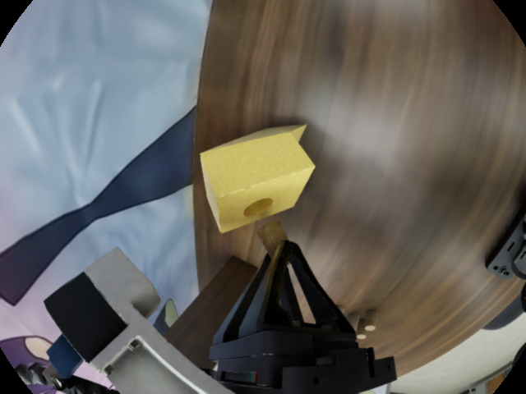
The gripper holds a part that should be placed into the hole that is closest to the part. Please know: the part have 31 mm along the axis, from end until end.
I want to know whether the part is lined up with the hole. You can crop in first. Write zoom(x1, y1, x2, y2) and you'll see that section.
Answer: zoom(210, 160, 310, 260)
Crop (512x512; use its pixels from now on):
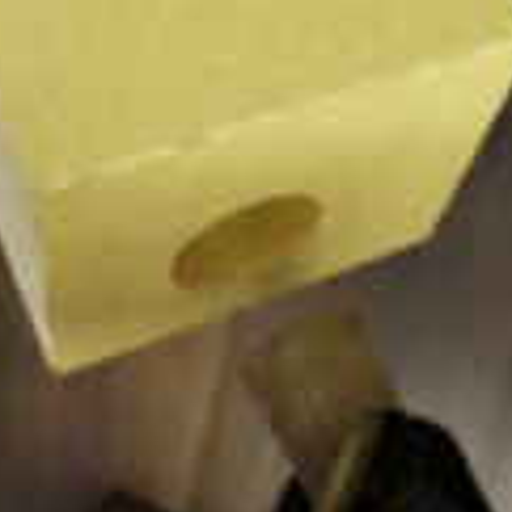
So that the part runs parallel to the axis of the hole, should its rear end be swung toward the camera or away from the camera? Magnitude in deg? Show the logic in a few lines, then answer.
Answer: If it were straight, the part would be seen about 74° from end-on
It's seen about 69° from end-on
Its rear end leans 74 - 69 = 5° toward the camera, so its leading end points away from the camera
So: away, 5°
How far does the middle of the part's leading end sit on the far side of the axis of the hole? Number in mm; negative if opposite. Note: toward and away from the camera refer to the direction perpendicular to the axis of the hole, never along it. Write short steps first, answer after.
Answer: Leading end at (300, 347), hole at (247, 243)
Gap along the axis ≈ 13.5 mm
Pushed straight in, it lands at (261, 271)
Its miss has a component of 31.6 px away from the camera
Scale that way ≈ 2.48 px/mm
Offset = 31.6 / 2.48 = 12.7 mm
So: +12.7
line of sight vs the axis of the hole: 68°
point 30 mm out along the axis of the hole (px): (342, 429)
